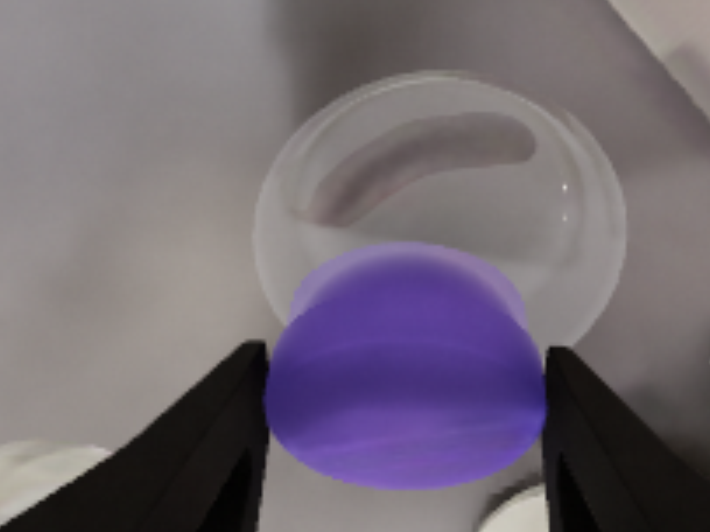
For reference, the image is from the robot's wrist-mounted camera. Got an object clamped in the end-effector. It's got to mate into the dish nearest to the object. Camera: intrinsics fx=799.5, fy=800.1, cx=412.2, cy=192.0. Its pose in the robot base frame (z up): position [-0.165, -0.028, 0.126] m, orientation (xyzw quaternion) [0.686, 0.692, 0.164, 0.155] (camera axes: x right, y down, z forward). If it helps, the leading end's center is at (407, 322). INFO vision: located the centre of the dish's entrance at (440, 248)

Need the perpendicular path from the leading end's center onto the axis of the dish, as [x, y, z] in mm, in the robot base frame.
[-9.8, 5.2, 0.0]

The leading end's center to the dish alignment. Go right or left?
Right

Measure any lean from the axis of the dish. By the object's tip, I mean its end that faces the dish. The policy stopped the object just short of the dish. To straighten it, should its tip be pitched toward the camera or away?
Its tip should be pitched away from the camera.

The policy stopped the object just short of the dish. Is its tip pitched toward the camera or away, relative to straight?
Its tip is pitched toward the camera.

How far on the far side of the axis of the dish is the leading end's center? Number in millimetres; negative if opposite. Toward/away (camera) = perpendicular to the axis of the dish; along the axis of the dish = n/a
+9.5

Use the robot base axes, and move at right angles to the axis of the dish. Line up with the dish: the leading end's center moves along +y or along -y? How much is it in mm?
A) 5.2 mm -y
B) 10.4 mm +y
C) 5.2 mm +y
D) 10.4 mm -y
C

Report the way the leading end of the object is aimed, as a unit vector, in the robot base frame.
[-0.29, 0.02, -0.96]
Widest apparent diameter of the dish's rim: 351 px
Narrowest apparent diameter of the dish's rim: 303 px
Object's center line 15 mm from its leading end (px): (405, 404)
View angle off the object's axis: 52 degrees
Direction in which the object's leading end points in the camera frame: [0.02, -0.68, 0.73]
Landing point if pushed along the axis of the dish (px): (407, 299)
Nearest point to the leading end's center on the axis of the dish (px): (441, 269)
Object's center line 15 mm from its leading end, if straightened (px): (408, 384)
